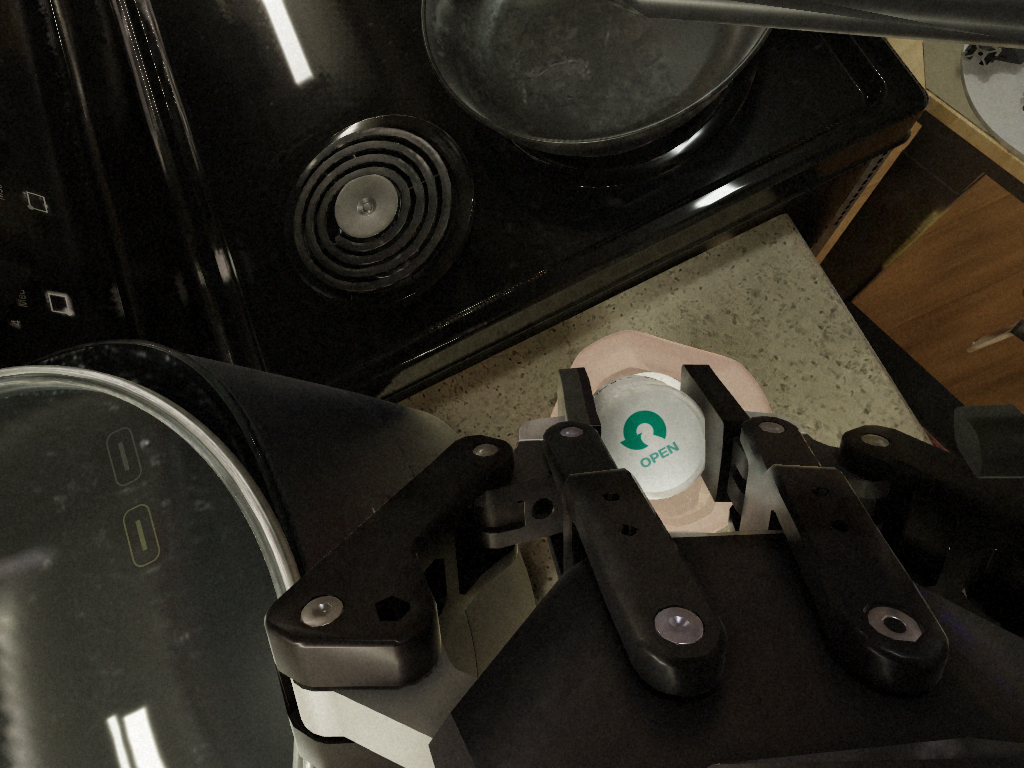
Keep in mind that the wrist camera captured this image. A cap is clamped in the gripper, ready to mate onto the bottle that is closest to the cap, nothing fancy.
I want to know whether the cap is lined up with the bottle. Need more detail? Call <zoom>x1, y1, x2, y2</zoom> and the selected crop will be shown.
<zoom>540, 320, 760, 540</zoom>
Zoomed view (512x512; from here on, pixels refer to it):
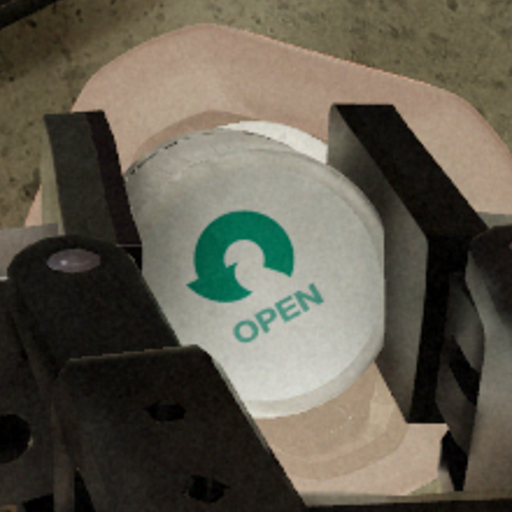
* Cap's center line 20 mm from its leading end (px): (252, 288)
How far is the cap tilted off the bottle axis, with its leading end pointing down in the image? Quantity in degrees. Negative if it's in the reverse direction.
-16
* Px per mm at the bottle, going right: 7.9
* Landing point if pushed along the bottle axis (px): (222, 260)
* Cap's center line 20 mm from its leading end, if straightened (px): (213, 237)
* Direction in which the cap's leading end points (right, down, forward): [0.03, -0.10, 0.99]
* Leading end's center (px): (219, 254)
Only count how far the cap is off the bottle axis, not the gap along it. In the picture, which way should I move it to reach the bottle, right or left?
right
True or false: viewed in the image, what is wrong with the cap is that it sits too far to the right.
False
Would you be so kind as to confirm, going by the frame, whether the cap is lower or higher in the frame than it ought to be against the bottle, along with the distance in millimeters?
Lower, 5 mm
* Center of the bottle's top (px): (250, 219)
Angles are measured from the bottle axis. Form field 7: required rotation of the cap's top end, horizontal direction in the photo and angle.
Left, 11°
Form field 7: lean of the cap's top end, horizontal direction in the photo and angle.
Right, 11°
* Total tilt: 20 degrees
